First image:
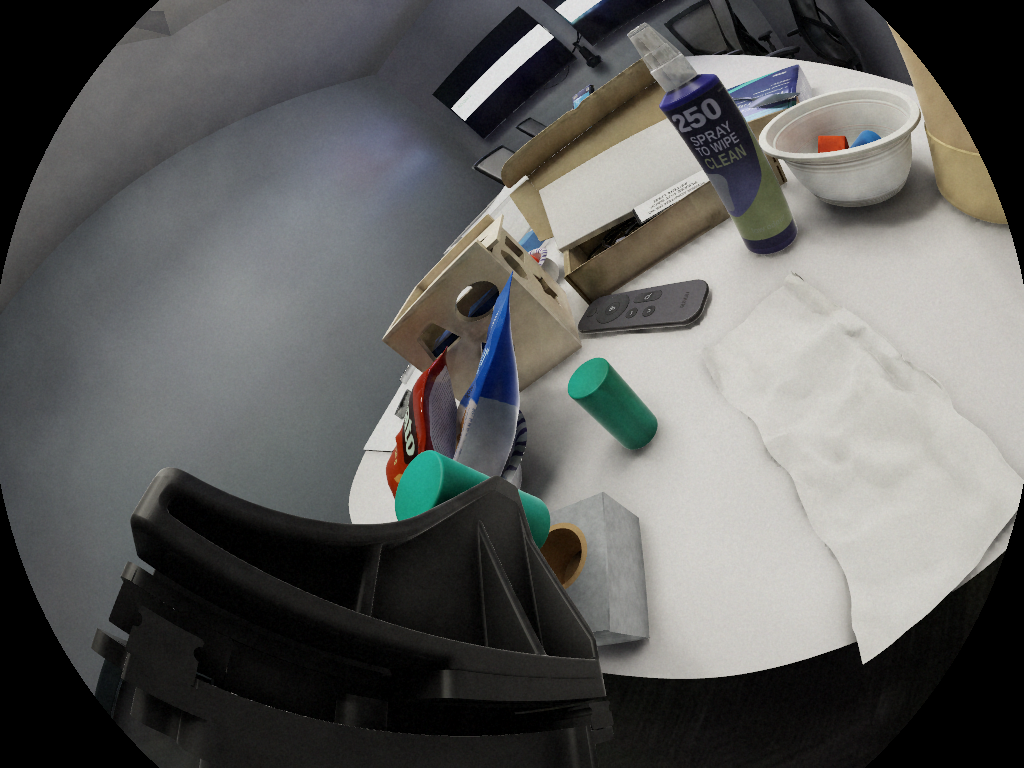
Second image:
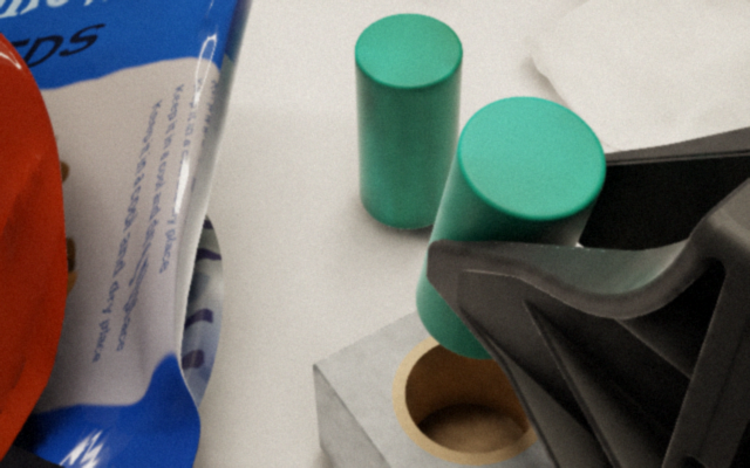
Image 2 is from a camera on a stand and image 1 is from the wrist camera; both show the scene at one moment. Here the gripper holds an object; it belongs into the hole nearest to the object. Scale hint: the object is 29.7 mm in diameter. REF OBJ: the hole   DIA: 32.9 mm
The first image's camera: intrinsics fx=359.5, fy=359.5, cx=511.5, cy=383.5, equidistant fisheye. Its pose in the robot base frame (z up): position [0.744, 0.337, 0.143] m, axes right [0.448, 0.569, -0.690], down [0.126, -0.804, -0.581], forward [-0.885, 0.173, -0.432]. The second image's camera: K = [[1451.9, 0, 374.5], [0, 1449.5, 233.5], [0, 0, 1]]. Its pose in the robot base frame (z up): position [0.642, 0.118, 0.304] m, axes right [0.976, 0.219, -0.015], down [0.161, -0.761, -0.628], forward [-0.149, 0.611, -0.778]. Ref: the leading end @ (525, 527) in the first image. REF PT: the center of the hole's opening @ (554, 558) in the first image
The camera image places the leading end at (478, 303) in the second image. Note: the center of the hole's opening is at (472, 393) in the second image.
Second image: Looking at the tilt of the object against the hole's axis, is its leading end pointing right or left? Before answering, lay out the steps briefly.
Leading end at (478, 303)
50 mm back along its center line: (522, 183)
If it were straight, that would be at (488, 157)
The difference has a component of 35.3 px right
At about 4.98 px/mm, that's 35.3 / 4.98 = 7.1 mm
Its tail end leans asin(7.1 / 50) = 8° that way, so its leading end points left
So: left
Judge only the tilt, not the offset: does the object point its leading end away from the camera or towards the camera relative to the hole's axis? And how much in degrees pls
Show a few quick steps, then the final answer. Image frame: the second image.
Leading end at (478, 303)
50 mm back along its center line: (522, 183)
If it were straight, that would be at (488, 157)
The difference has a component of 21.3 px towards the camera
At about 3.71 px/mm, that's 21.3 / 3.71 = 5.7 mm
Its tail end leans asin(5.7 / 50) = 7° that way, so its leading end points away from the camera
So: away, 7°
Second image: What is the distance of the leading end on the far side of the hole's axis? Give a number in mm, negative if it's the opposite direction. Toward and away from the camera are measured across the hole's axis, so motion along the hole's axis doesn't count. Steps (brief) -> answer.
The second image: leading end at (478, 303), hole at (472, 393)
The first image: leading end at (525, 527), hole at (554, 558)
Let g be the gap along the axis, d the offset away from the second image's camera, and s the offset to the right in the second image
s ≈ -0.2 mm
In the second image it looks 20.7 mm out along the axis: 0.54 g + 0.84 d = 20.7
In the first image it looks 18.2 mm out along the axis: 0.69 g - 0.08 d - 0.72 s = 18.2
Solving: g = 27.0 mm, d = 7.3 mm
So: 7.3
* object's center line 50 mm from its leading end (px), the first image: (437, 496)
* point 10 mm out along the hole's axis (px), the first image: (541, 552)
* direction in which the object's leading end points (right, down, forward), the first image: [0.66, 0.47, 0.58]
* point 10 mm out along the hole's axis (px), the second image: (474, 370)
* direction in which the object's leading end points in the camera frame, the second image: [-0.11, 0.52, 0.85]
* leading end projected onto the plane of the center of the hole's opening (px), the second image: (473, 368)
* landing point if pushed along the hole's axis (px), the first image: (561, 545)
